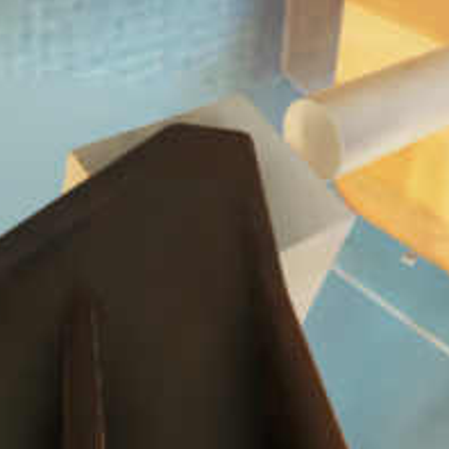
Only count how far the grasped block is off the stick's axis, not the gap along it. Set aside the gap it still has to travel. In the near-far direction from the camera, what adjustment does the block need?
Move it farther from the camera.
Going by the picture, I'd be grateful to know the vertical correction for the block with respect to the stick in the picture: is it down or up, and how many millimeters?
Up, 8.1 mm
